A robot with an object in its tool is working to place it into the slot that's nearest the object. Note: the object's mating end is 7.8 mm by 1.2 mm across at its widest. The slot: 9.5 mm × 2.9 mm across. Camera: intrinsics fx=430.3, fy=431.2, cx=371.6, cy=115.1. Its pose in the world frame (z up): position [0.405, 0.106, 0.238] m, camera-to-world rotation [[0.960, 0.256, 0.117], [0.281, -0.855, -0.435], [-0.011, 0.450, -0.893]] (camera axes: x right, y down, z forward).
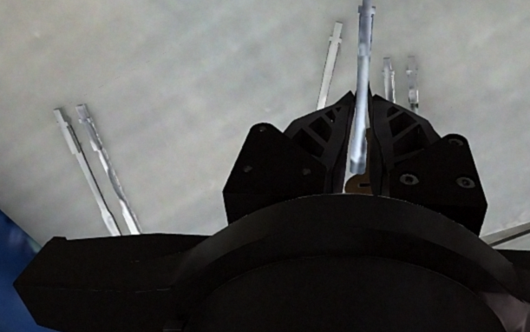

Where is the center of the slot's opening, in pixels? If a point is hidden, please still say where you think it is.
(368, 184)
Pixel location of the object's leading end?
(357, 173)
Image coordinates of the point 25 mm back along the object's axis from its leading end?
(359, 132)
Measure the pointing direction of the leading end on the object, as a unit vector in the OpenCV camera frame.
[-0.06, 0.85, 0.53]
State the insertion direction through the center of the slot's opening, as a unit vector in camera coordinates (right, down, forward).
[0.10, 0.89, 0.45]
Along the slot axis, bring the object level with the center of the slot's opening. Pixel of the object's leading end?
(358, 179)
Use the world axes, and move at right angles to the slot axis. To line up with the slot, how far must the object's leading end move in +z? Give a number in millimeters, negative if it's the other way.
5.1
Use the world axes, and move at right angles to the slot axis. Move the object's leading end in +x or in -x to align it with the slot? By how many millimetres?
5.2 mm +x
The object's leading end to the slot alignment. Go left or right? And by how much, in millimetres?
5.1 mm right
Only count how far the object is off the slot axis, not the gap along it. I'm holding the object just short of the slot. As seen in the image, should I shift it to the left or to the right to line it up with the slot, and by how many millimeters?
To the right, 5.1 mm
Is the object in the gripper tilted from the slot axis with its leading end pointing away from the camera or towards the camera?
Away
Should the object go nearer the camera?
Yes
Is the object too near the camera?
No
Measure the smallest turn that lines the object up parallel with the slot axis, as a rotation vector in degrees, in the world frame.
[-5, -2, 9]
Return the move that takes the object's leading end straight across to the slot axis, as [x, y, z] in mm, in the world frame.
[5.2, 2.1, 5.1]
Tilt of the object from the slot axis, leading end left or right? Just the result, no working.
Left
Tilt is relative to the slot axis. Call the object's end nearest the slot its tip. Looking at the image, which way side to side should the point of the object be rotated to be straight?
Right
